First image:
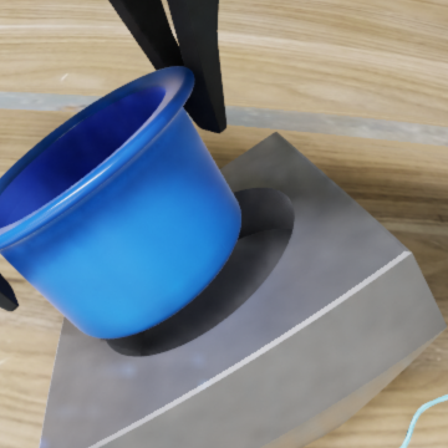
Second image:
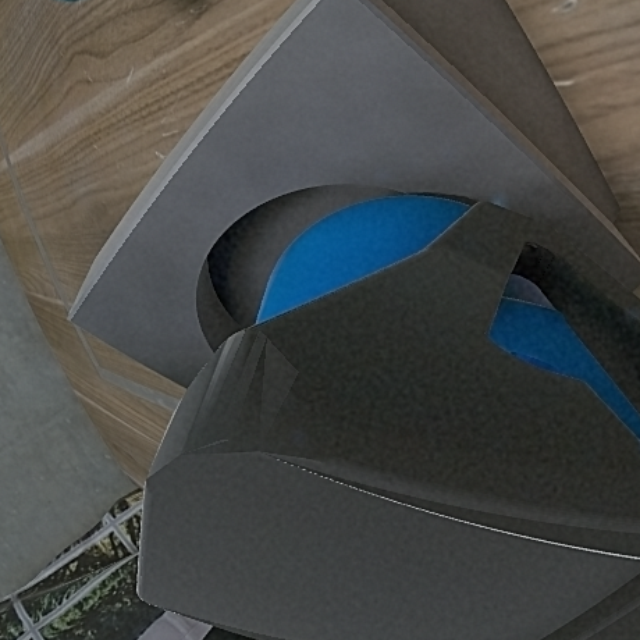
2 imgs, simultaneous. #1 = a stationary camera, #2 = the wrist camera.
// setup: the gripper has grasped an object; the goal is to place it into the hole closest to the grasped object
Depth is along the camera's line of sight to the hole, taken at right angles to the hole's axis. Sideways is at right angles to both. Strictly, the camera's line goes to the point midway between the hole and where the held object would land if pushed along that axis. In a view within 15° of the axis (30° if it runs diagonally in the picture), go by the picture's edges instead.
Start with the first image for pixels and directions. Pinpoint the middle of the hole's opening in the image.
[191, 263]
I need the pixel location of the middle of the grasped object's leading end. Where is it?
[155, 261]
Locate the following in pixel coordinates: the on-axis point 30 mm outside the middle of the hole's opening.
[130, 187]
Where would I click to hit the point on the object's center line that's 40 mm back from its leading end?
[79, 163]
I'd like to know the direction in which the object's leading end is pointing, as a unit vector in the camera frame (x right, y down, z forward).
[0.46, 0.75, 0.47]
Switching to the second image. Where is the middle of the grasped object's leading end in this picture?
[406, 314]
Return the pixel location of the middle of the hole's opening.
[344, 314]
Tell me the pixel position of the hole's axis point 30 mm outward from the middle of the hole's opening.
[354, 413]
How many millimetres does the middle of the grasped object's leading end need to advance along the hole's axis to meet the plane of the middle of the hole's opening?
3.4 mm
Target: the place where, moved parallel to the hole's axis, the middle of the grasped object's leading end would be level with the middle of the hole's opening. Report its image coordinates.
[404, 304]
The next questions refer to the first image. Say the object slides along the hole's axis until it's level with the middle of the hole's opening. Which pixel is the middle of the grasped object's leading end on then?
[161, 268]
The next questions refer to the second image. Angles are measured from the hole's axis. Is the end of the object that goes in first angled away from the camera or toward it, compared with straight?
away
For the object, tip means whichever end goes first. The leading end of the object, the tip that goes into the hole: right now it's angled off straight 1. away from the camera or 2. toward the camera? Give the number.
1
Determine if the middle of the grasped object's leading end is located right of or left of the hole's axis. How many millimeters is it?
Right, 14.4 mm
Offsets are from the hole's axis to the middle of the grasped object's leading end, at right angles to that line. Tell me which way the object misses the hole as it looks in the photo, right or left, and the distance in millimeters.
Right, 14.4 millimeters
